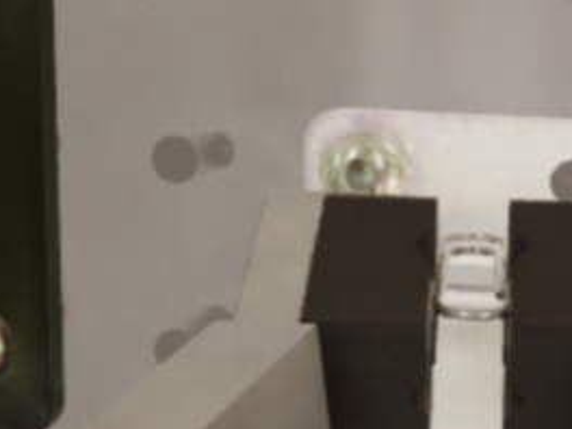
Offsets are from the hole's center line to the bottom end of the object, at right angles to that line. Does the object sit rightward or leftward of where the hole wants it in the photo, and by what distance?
Rightward, 2.1 mm
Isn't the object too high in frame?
Yes
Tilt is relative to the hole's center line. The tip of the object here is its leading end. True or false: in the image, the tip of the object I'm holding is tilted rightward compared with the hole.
False
